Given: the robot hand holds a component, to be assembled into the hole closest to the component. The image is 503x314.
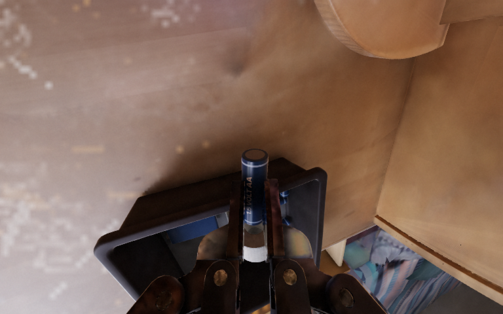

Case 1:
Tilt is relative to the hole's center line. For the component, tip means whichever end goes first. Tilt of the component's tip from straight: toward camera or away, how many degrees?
Toward, 13°
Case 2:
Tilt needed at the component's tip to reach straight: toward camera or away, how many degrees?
Away, 13°
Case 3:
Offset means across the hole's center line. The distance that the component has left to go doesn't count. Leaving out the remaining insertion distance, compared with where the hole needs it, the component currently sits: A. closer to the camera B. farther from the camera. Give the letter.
A
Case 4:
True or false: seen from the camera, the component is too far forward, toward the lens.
True
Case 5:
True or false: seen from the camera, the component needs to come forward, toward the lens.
False
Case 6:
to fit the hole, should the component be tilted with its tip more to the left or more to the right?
right
